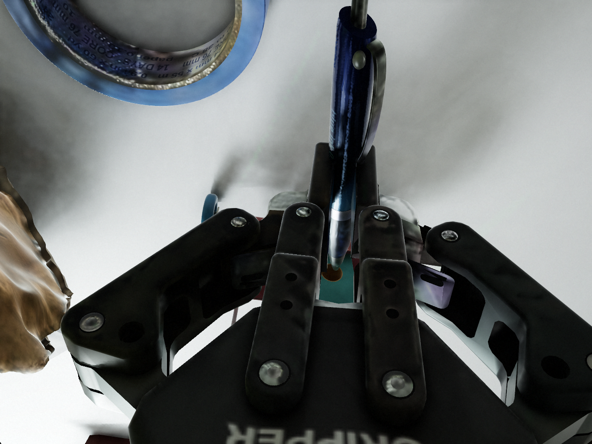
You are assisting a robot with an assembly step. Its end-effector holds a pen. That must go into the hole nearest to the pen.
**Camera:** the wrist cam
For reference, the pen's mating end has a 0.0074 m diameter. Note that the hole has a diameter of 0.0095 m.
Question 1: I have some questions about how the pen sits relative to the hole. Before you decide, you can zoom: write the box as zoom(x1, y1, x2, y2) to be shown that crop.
zoom(270, 200, 390, 320)
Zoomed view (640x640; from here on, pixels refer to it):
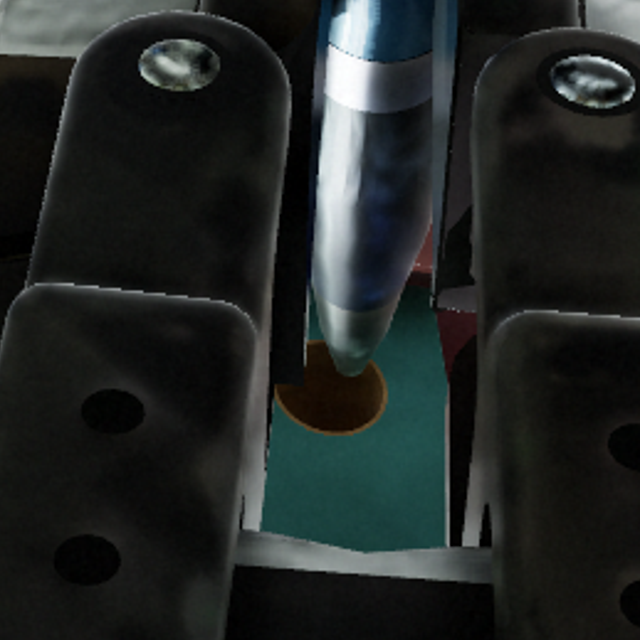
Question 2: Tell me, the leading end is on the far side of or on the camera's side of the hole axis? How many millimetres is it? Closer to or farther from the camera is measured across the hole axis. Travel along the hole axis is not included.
camera's side, 5.2 mm
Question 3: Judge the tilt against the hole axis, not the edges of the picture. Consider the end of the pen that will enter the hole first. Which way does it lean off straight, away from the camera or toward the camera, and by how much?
Away from the camera, 9°
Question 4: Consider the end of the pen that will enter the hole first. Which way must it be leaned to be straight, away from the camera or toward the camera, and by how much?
Toward the camera, 9°
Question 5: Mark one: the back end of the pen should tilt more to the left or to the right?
right
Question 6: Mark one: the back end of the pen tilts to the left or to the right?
left
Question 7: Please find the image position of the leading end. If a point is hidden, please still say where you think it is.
(350, 364)
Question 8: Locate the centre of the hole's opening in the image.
(329, 387)
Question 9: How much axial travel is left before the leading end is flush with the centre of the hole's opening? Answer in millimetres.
10.7 mm
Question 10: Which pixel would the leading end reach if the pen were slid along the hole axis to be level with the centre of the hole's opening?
(326, 437)
